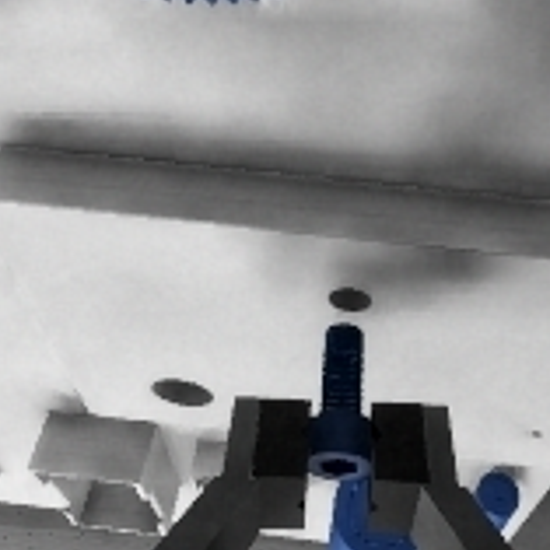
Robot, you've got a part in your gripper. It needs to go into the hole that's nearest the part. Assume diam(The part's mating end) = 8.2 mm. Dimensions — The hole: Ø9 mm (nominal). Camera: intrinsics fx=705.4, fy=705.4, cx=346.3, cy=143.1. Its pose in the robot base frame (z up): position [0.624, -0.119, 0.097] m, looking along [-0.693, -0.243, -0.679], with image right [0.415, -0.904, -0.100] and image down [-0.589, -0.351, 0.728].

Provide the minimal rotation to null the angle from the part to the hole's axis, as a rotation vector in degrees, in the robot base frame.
[-2, -6, 0]

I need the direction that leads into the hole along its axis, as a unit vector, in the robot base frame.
[0.00, 0.00, -1.00]

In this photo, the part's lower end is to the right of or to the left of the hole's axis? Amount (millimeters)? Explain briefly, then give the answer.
Leading end at (344, 332), hole at (349, 300)
Gap along the axis ≈ 3.9 mm
Pushed straight in, it lands at (346, 316)
Its miss has a component of 1.9 px left
Scale that way ≈ 4.69 px/mm
Offset = 1.9 / 4.69 = 0.4 mm
Answer: left, 0.4 mm

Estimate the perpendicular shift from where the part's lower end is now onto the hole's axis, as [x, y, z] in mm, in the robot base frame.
[6.4, 2.1, 0.0]

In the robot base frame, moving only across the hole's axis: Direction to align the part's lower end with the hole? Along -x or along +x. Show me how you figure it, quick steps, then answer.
Move right ≈ 0.4 mm, along [0.37, -0.93, 0.00]
Move to the far side ≈ -6.7 mm, along [-0.93, -0.37, 0.00]
x: 0.4 × 0.37 + -6.7 × -0.93 = 6.4 mm
Answer: +x

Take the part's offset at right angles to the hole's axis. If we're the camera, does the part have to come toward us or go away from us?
toward us

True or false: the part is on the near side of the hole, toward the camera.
False

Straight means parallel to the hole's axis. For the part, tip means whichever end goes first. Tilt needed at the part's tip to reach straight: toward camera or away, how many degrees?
Toward, 5°
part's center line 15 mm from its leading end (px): (341, 398)
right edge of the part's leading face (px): (363, 333)
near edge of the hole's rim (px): (351, 289)
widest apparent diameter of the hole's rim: 42 px
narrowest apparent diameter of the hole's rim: 22 px
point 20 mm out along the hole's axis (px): (339, 392)
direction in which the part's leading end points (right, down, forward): [0.03, -0.68, 0.74]
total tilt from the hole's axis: 6 degrees
